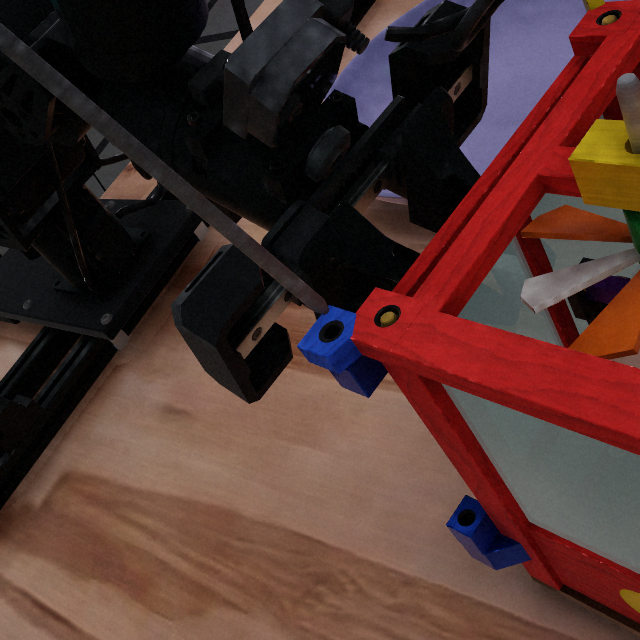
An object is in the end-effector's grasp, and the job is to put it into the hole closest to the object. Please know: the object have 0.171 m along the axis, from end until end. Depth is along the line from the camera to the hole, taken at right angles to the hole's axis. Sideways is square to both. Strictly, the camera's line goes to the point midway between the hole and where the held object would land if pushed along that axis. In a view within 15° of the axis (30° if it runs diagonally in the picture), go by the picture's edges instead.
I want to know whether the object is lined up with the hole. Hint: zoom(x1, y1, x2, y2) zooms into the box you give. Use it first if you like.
zoom(260, 230, 380, 350)
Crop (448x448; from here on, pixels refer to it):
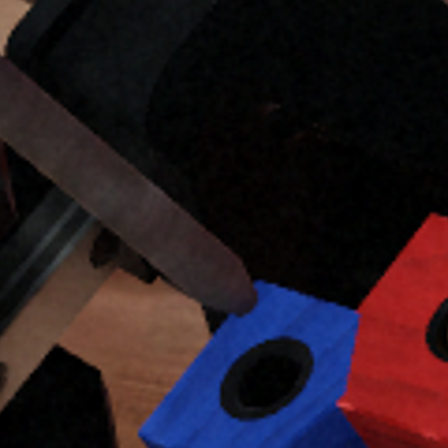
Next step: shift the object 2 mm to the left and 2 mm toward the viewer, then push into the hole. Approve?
Not yet. Swing the object's top 11.9° to the right and 7.6° toward the viewer, pivoting on its lower end. Then make that move, and slide it straight in.
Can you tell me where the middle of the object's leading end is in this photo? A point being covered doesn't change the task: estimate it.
(249, 306)
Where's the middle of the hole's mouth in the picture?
(265, 378)
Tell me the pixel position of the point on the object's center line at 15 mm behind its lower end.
(113, 191)
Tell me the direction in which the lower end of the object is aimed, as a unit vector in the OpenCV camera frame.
[0.66, 0.55, 0.51]
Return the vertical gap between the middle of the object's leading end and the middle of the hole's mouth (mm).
5
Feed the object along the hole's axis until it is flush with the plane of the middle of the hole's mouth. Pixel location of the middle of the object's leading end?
(278, 346)
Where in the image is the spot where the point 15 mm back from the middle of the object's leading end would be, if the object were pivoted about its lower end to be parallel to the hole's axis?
(154, 174)
